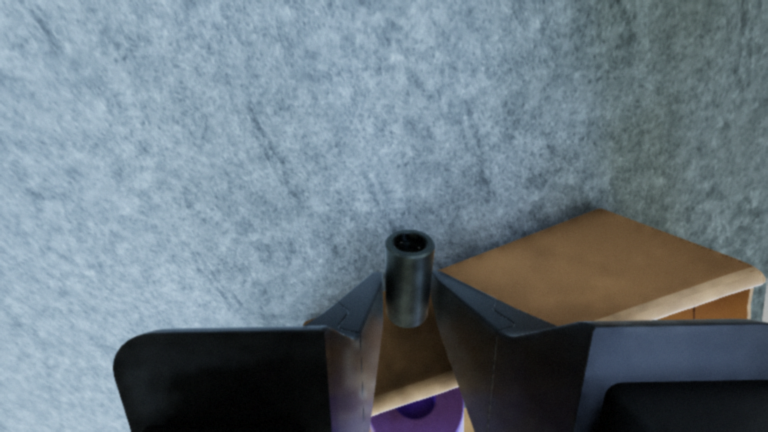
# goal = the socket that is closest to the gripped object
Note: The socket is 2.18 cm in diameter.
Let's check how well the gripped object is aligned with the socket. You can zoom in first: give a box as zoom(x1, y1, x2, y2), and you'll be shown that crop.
zoom(240, 132, 540, 432)
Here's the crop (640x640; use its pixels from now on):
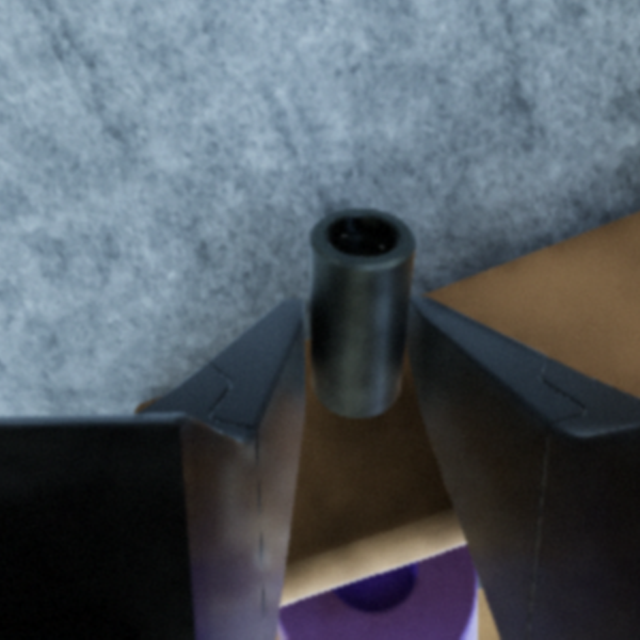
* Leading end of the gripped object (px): (355, 381)
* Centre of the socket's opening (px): (370, 561)
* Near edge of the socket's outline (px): (375, 612)
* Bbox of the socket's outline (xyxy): [324, 517, 417, 612]
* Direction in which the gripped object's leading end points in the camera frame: [0.01, 0.88, 0.48]
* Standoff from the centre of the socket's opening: 0.053 m
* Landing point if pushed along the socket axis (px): (372, 562)
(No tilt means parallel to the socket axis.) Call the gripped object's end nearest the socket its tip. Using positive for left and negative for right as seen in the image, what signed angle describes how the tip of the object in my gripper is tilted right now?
6°
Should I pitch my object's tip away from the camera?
No.
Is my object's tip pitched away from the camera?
Yes.
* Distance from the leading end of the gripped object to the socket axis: 0.001 m
